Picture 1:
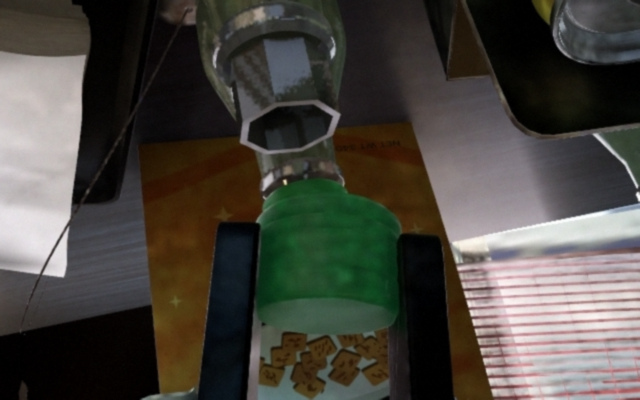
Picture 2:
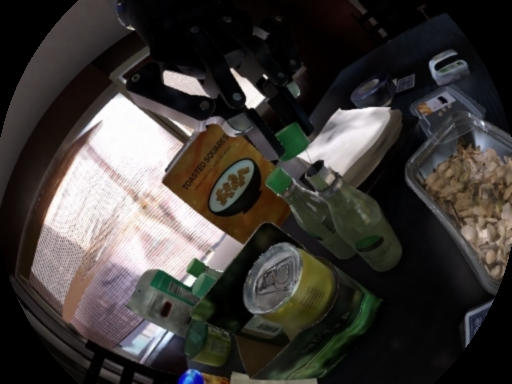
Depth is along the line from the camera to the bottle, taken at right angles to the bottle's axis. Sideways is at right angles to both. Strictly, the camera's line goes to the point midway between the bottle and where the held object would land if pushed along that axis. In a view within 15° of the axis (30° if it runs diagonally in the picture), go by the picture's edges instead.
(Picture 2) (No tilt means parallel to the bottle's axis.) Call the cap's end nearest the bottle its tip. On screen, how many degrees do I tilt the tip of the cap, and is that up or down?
11.9°, up
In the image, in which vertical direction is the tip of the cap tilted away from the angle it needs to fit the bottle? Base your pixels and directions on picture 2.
Down
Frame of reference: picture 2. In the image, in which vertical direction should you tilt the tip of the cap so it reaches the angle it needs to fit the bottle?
Up
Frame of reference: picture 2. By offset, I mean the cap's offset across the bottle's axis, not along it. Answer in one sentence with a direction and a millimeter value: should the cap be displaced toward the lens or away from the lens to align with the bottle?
It should be displaced 4.0 mm away from the lens.
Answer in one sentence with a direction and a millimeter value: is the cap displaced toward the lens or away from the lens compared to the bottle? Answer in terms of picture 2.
It is displaced 4.0 mm toward the lens.
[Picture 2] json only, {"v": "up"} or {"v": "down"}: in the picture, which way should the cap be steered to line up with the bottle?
{"v": "up"}
